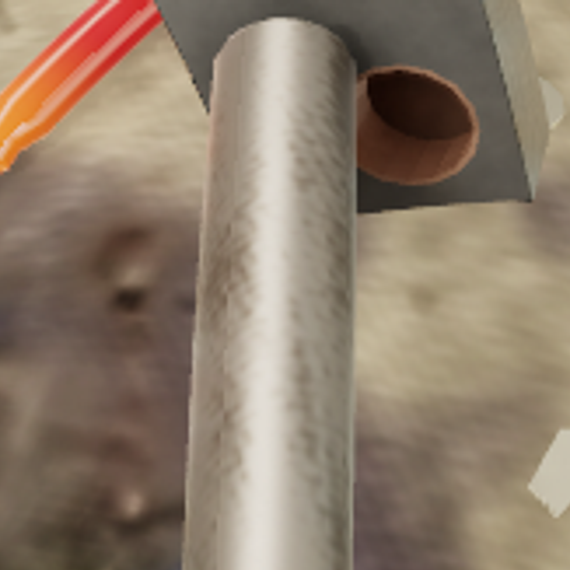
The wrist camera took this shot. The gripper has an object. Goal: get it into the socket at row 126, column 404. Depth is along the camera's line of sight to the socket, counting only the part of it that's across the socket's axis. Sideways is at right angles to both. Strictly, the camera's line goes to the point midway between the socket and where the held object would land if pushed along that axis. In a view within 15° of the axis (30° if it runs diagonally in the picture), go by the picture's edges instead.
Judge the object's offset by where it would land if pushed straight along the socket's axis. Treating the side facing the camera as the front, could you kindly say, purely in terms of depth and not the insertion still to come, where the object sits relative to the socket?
In front of it
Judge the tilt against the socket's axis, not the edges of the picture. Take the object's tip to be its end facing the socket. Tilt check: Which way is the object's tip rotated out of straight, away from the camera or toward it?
The tip is rotated 18° toward the camera.
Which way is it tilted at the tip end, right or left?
left
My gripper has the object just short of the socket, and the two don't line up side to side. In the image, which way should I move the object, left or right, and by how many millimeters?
Right, 23 mm
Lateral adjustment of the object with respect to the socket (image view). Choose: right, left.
Right
